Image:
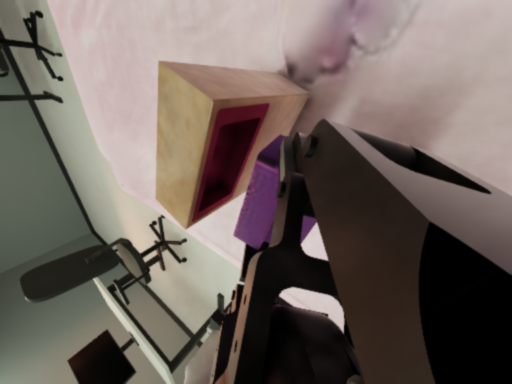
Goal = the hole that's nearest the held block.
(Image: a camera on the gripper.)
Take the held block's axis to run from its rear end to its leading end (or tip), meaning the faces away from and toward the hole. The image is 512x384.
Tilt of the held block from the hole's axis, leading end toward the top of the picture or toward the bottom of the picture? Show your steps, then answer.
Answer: Leading end at (255, 188)
30 mm back along its center line: (300, 212)
If it were straight, that would be at (294, 221)
The difference has a component of 10.9 px toward the top of the picture
At about 1.75 px/mm, that's 10.9 / 1.75 = 6.2 mm
Its rear end leans asin(6.2 / 30) = 12° that way, so its leading end points toward the bottom of the picture
So: Down

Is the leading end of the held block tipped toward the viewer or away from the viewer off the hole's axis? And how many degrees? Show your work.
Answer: If it were straight, the held block would be seen about 74° from end-on
It's seen about 79° from end-on
Its rear end leans 79 - 74 = 5° away from the viewer, so its leading end points toward the viewer
So: Toward, 5 degrees

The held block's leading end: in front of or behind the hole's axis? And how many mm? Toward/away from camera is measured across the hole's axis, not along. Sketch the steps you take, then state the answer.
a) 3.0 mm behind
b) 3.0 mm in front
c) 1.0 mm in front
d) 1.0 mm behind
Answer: Leading end at (255, 188), hole at (227, 168)
Gap along the axis ≈ 21.0 mm
Pushed straight in, it lands at (230, 168)
Its miss has a component of 2.1 px away from the viewer
Scale that way ≈ 0.69 px/mm
Offset = 2.1 / 0.69 = 3.0 mm
So: a
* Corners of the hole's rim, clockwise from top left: (220, 125), (261, 117), (231, 193), (198, 213)
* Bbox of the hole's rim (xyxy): [198, 117, 261, 213]
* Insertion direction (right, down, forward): [-0.74, -0.62, 0.25]
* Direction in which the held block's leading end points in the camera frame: [-0.87, -0.46, 0.18]
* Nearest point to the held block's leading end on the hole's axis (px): (252, 189)
